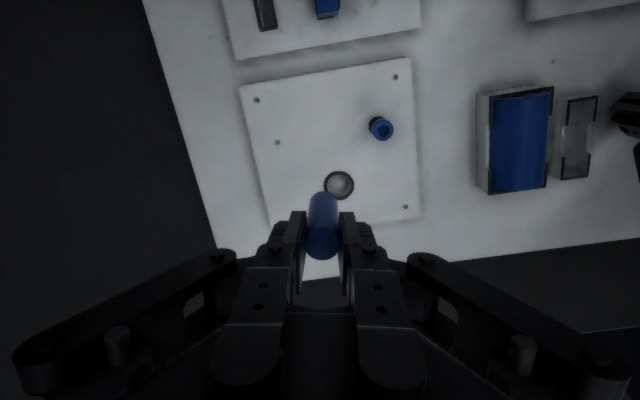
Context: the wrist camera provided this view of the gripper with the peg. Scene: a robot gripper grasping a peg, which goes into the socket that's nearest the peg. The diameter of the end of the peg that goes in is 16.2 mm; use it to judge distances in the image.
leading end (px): [323, 204]
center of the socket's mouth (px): [339, 185]
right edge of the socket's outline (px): [351, 185]
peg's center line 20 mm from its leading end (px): [322, 217]
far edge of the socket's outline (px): [339, 197]
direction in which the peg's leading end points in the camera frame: [0.03, -0.34, 0.94]
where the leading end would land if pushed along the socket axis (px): [323, 178]
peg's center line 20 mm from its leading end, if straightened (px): [323, 218]
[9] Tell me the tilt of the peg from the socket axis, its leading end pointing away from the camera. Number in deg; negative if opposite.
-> 1.5
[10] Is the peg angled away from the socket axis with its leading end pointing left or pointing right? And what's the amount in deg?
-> 0.7° right
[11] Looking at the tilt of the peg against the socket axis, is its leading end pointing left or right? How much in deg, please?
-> 0.7° right
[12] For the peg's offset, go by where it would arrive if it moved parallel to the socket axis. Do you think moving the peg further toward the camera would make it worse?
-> Yes
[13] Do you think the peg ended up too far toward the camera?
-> Yes
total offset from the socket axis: 12 mm
